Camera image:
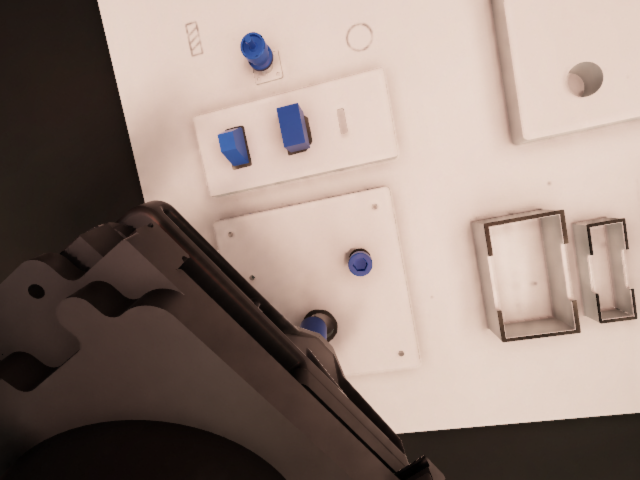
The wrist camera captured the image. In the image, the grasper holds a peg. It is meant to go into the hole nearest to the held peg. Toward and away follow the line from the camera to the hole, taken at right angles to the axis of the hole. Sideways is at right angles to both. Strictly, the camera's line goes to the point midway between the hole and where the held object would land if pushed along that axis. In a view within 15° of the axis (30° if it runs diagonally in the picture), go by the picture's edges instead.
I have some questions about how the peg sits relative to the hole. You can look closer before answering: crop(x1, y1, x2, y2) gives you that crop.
crop(260, 280, 360, 380)
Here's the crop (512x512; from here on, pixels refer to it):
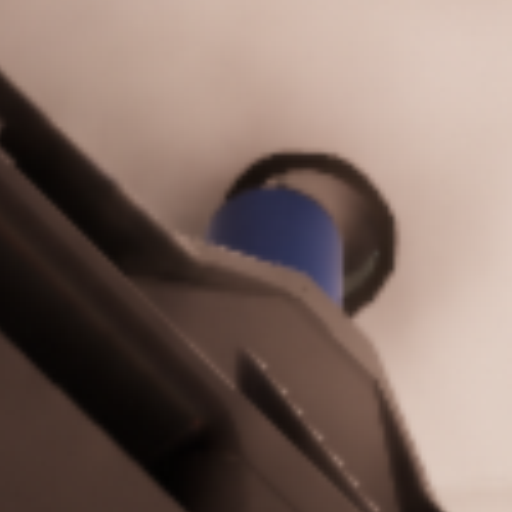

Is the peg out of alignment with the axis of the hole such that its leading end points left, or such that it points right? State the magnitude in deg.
8° left

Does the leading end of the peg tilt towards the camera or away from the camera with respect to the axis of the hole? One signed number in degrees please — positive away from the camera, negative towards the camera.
-4

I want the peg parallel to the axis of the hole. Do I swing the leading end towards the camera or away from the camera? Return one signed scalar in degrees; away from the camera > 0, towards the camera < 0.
4

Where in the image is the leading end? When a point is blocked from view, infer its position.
(272, 246)

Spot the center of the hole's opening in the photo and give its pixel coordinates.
(307, 239)

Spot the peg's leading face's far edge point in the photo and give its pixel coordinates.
(249, 305)

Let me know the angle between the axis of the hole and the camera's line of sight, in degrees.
22

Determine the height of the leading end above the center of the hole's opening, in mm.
6.9

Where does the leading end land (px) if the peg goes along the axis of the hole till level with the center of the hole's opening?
(281, 225)
